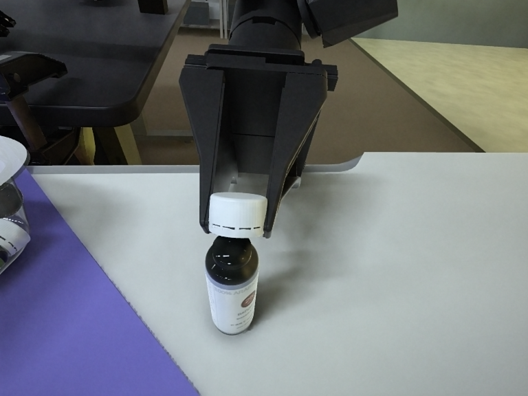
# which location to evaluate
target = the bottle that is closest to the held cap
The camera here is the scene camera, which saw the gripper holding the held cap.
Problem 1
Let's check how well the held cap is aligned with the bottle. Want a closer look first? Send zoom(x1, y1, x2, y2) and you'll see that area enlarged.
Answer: zoom(180, 160, 300, 280)
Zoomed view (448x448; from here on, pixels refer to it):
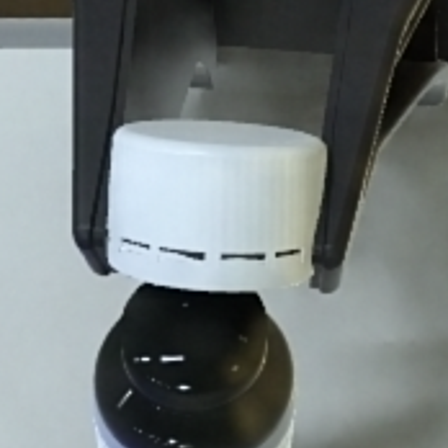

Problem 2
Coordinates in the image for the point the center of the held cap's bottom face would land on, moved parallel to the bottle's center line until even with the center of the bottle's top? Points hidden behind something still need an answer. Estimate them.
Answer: (212, 325)

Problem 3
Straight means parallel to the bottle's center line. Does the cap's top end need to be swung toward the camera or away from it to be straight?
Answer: The top end needs to be swung toward the camera.

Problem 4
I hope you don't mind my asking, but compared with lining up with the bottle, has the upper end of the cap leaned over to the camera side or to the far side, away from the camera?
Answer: Far side

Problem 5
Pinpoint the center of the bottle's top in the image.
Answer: (194, 322)

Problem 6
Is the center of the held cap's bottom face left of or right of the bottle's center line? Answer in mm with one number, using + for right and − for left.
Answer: +2

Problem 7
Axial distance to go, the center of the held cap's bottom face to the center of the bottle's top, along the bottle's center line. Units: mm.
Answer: 11 mm

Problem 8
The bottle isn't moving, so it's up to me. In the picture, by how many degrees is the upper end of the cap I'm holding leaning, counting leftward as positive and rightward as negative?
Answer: -3.7°

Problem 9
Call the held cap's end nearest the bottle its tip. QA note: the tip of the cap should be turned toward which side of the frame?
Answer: Right

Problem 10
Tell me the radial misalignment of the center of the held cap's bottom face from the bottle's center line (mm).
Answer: 2 mm
